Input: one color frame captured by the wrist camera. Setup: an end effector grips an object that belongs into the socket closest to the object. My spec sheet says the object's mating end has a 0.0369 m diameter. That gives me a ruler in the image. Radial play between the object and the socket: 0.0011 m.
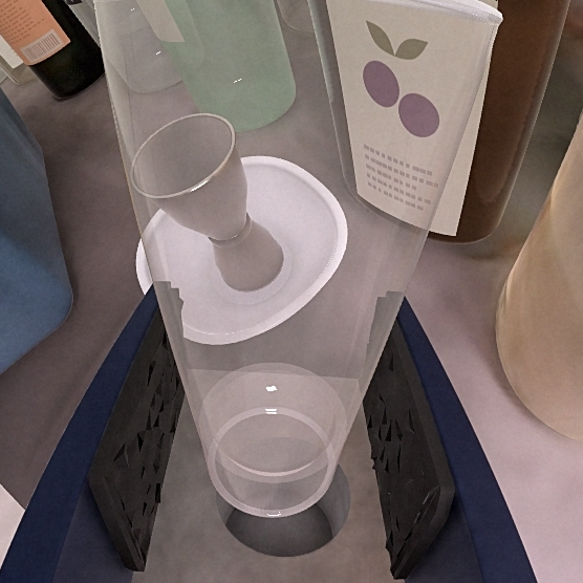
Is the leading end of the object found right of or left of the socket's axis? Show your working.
Leading end at (271, 460), socket at (283, 492)
Gap along the axis ≈ 13.1 mm
Pushed straight in, it lands at (270, 483)
Its miss has a component of 14.4 px left
Scale that way ≈ 3.44 px/mm
Offset = 14.4 / 3.44 = 4.2 mm
=> Left
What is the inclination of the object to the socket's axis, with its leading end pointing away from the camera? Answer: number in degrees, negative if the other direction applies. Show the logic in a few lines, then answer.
Leading end at (271, 460)
50 mm back along its center line: (277, 317)
If it were straight, that would be at (281, 314)
The difference has a component of 3.0 px closer to the camera
At about 3.6 px/mm, that's 3.0 / 3.6 = 0.8 mm
Its tail end leans asin(0.8 / 50) = 1° that way, so its leading end points farther from the camera
=> 1
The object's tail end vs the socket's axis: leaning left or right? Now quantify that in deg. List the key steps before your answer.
Leading end at (271, 460)
50 mm back along its center line: (277, 317)
If it were straight, that would be at (281, 314)
The difference has a component of 3.3 px left
At about 5.61 px/mm, that's 3.3 / 5.61 = 0.6 mm
Its tail end leans asin(0.6 / 50) = 1° that way, so its leading end points right
=> Left, 1°
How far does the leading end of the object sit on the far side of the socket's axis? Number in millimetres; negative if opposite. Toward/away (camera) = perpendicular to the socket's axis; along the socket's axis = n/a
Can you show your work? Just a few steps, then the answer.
Leading end at (271, 460), socket at (283, 492)
Gap along the axis ≈ 13.1 mm
Pushed straight in, it lands at (270, 483)
Its miss has a component of 8.1 px farther from the camera
Scale that way ≈ 3.03 px/mm
Offset = 8.1 / 3.03 = 2.7 mm
=> 2.7
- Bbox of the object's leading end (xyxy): [208, 409, 334, 519]
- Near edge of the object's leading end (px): (265, 519)
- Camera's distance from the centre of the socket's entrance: 12.8 cm
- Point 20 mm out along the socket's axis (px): (288, 456)
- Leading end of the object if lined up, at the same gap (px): (286, 470)
